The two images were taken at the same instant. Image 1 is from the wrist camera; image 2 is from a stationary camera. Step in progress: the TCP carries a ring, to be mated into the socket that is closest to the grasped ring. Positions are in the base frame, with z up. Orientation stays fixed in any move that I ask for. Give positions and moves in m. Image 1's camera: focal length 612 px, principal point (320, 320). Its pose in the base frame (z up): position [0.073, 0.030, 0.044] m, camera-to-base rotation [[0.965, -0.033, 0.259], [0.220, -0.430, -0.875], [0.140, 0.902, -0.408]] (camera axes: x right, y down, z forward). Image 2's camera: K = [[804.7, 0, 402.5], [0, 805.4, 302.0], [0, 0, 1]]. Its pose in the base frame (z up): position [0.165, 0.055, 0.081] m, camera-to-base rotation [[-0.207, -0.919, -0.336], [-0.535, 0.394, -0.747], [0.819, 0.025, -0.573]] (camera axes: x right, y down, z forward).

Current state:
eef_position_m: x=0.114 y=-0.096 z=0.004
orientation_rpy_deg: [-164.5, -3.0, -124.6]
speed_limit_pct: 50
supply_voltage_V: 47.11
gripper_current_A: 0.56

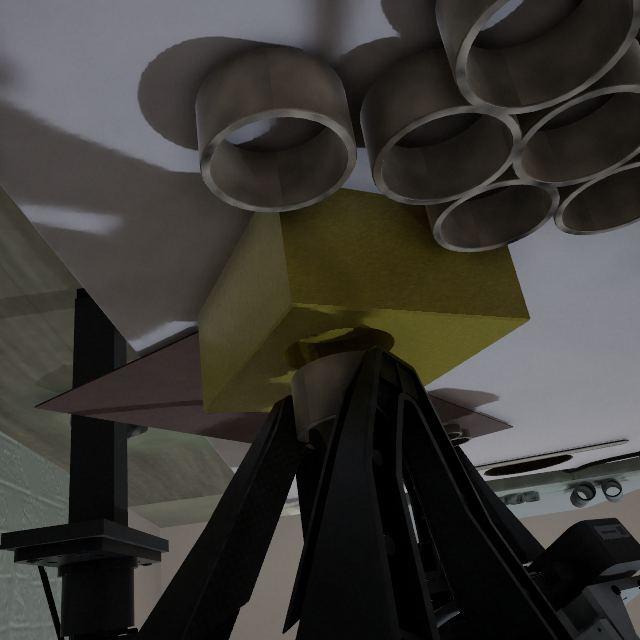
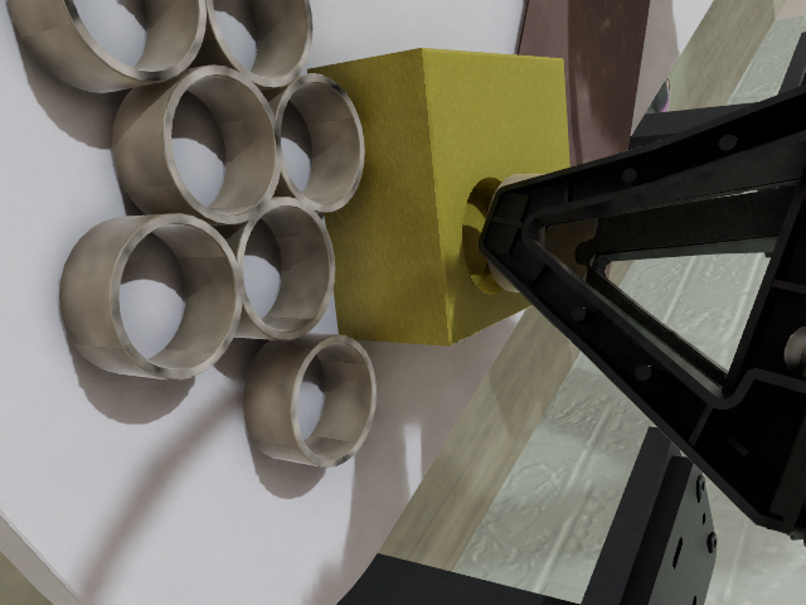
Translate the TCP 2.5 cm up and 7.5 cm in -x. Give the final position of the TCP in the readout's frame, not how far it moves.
x=0.039 y=-0.096 z=0.029
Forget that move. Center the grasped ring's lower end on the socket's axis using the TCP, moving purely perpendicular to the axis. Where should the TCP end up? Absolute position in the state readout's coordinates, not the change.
x=0.113 y=-0.097 z=0.004
